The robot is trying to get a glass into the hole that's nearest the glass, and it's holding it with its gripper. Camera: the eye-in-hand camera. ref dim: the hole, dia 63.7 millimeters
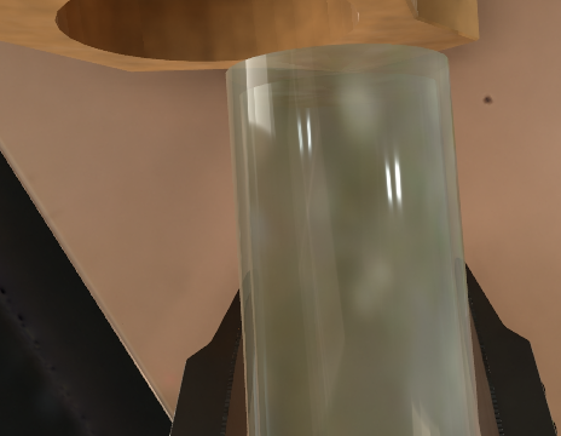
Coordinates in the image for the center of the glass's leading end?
[338, 72]
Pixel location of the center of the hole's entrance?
[219, 29]
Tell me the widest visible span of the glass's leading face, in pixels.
223 px
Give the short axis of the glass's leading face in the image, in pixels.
46 px
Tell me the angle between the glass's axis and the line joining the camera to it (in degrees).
79°
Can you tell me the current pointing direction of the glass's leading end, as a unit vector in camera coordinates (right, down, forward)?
[-0.07, -0.99, -0.09]
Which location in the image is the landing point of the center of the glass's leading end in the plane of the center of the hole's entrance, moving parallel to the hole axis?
[335, 44]
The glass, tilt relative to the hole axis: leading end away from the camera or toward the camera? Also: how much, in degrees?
0°
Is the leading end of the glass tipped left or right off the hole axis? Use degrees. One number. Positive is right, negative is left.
1
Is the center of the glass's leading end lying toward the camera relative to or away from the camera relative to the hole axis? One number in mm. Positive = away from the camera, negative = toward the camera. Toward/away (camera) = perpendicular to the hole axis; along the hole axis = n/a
19.6
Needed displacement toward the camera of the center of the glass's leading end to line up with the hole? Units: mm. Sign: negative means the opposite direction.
19.6
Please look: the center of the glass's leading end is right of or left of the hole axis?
Right
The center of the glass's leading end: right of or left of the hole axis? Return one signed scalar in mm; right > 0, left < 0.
28.2
